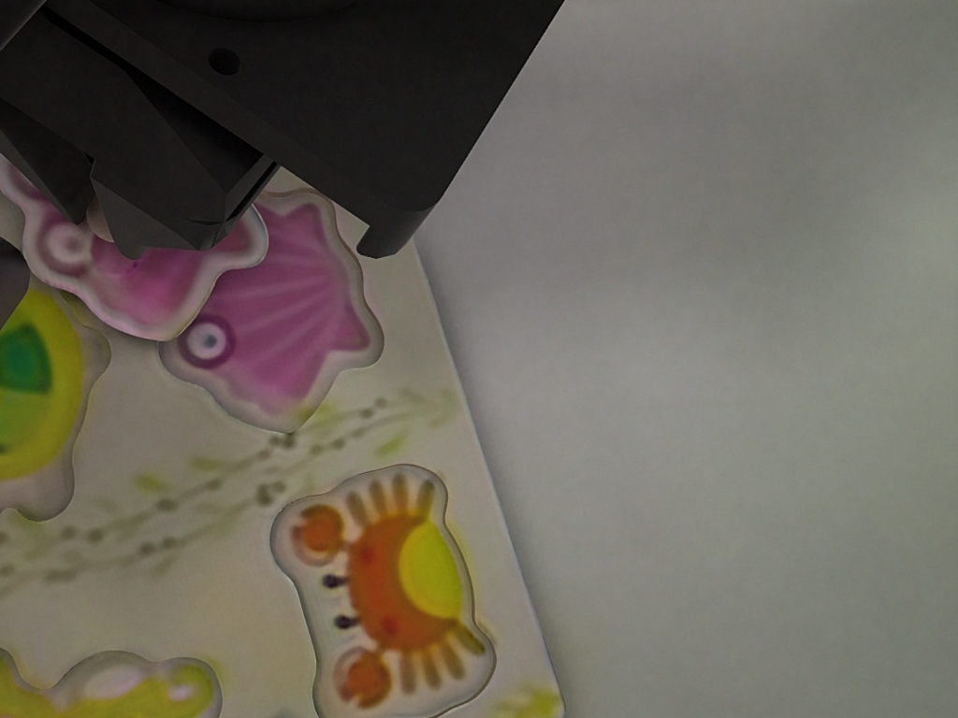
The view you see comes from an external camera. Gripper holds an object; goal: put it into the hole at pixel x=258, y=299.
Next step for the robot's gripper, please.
Tilt the object's back end 11° to the right and 19° further from the camera, pivoting on its bottom. Move the object 25.3 mm to the right and 21.6 mm nearer to the camera. Then push it straight in.
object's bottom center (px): (132, 195)
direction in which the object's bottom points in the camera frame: [-0.08, -0.13, 0.99]
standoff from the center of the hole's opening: 19.7 mm
